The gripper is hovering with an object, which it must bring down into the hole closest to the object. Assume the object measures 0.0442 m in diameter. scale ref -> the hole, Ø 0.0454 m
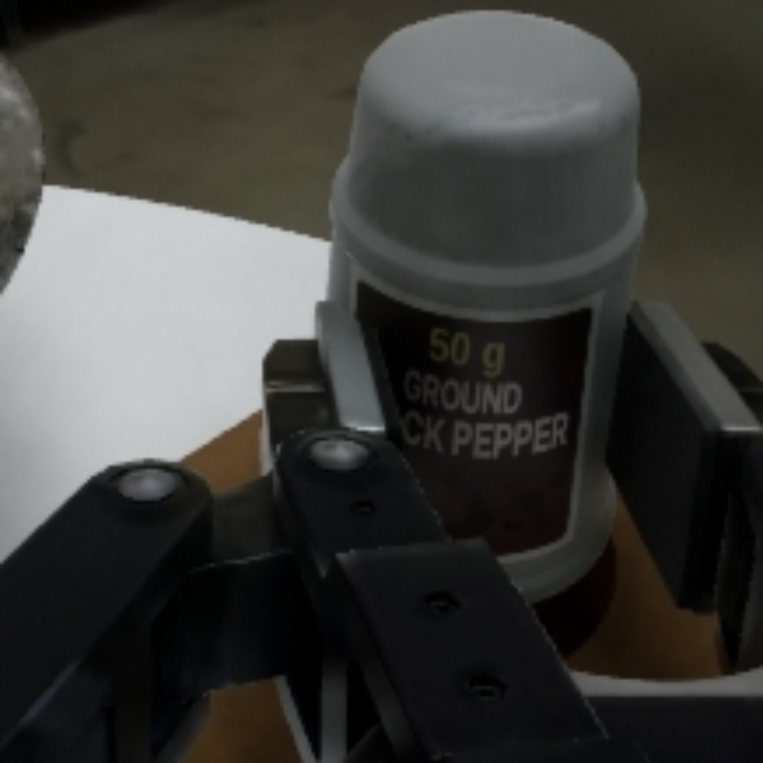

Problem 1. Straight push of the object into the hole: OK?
No. Swing the object's back end 6° left, pivoting on its leading end. Move the object 1 mm left and 7 mm towards the camera. Then slide it straight in.
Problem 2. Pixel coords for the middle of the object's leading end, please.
[455, 493]
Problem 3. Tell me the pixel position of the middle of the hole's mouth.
[451, 553]
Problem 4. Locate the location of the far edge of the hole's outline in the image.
[447, 440]
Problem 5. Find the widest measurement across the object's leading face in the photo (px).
312 px
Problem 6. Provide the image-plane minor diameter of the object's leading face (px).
220 px
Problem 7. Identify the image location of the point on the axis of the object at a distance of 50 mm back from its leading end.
[485, 204]
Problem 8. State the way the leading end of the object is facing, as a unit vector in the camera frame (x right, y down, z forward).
[0.03, 0.81, 0.59]
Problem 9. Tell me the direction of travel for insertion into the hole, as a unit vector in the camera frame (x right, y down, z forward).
[0.13, 0.79, 0.60]
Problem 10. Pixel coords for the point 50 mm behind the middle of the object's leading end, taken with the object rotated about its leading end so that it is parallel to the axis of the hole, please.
[445, 209]
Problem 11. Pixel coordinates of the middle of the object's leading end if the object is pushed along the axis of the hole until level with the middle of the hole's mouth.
[456, 516]
